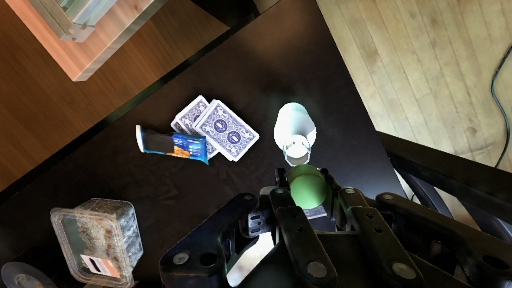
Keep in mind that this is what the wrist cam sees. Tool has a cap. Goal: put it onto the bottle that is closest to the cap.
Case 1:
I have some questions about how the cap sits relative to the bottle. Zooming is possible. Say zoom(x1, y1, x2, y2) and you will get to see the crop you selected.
zoom(250, 120, 350, 220)
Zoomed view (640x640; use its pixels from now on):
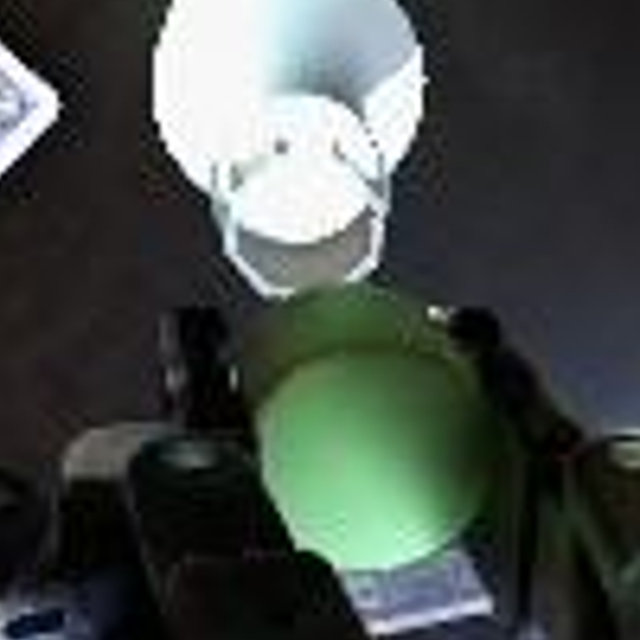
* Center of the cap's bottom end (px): x=339, y=392
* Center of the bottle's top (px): x=303, y=229
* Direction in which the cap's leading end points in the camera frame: [0.03, -0.29, 0.96]
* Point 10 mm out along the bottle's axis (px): x=307, y=259
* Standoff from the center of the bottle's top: 32 mm
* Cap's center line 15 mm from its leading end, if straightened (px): x=350, y=463
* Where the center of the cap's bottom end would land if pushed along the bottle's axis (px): x=323, y=277

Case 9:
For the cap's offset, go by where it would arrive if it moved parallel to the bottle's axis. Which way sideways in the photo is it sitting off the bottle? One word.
right

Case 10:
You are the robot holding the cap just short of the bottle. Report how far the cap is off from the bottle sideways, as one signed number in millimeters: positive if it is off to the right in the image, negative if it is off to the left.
+2 mm

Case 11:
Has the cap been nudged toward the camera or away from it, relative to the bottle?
Away from it

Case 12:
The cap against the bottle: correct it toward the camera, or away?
toward the camera
